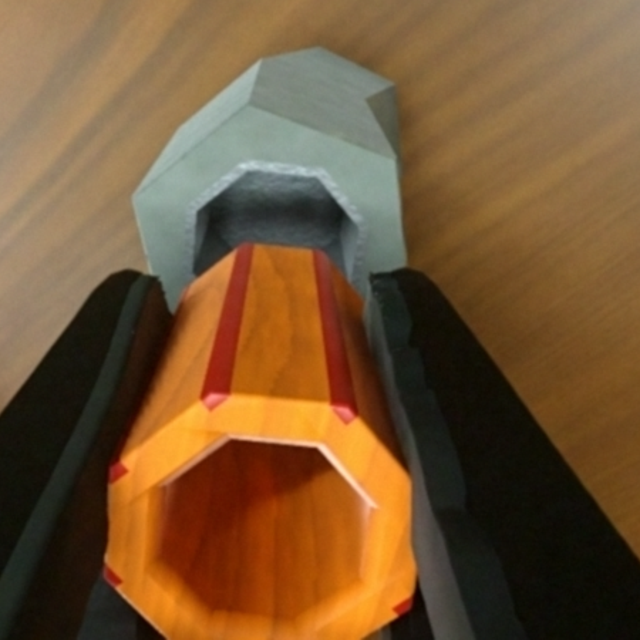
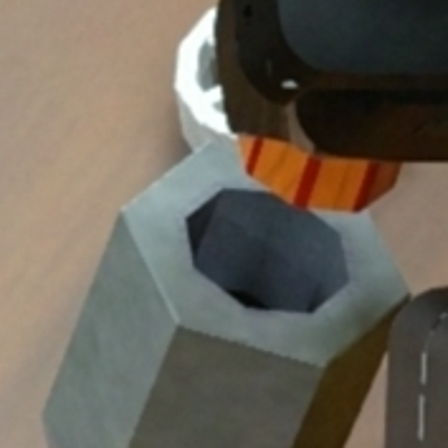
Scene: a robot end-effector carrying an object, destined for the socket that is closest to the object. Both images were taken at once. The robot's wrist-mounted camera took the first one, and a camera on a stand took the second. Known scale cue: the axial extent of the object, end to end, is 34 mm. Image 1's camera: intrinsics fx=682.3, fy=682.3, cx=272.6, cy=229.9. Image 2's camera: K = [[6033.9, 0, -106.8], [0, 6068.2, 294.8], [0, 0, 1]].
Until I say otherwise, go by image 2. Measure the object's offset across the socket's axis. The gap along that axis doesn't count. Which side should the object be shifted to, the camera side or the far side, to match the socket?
The far side, 1.5 mm.
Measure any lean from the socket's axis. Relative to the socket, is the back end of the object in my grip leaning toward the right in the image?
No
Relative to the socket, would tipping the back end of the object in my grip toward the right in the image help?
Yes
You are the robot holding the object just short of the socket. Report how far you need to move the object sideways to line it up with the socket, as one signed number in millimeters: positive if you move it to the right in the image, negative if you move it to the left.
-1.3 mm
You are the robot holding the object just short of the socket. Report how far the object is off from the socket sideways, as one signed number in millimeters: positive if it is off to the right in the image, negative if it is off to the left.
+1.3 mm
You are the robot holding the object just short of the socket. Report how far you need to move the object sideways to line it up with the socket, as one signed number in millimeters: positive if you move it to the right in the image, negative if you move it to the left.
-1.3 mm
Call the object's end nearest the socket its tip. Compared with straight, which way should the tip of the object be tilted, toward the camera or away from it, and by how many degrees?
Away from the camera, 6°
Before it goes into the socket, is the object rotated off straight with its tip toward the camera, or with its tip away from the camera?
It's rotated with its tip toward the camera.
